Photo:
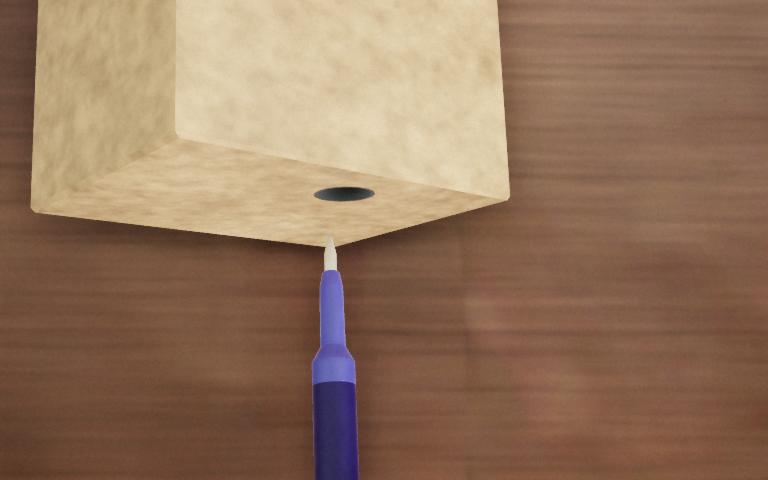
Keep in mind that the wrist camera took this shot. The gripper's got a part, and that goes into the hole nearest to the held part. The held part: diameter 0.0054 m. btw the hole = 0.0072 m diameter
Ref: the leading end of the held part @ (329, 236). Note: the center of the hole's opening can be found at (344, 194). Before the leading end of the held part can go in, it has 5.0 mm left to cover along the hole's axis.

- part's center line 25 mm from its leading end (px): (335, 426)
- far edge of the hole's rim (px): (344, 200)
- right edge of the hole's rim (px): (371, 193)
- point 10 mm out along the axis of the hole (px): (346, 270)
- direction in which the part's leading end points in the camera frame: [-0.05, -0.93, 0.38]
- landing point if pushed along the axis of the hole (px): (328, 199)
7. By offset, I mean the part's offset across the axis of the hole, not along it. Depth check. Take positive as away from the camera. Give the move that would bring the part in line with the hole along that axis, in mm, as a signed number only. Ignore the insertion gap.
-3
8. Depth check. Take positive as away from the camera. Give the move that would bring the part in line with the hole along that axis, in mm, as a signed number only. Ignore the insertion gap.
-3
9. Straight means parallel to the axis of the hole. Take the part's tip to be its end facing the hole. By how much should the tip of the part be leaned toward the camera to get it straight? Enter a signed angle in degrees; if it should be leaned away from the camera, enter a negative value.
11°
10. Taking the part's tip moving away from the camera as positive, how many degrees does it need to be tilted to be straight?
-11°
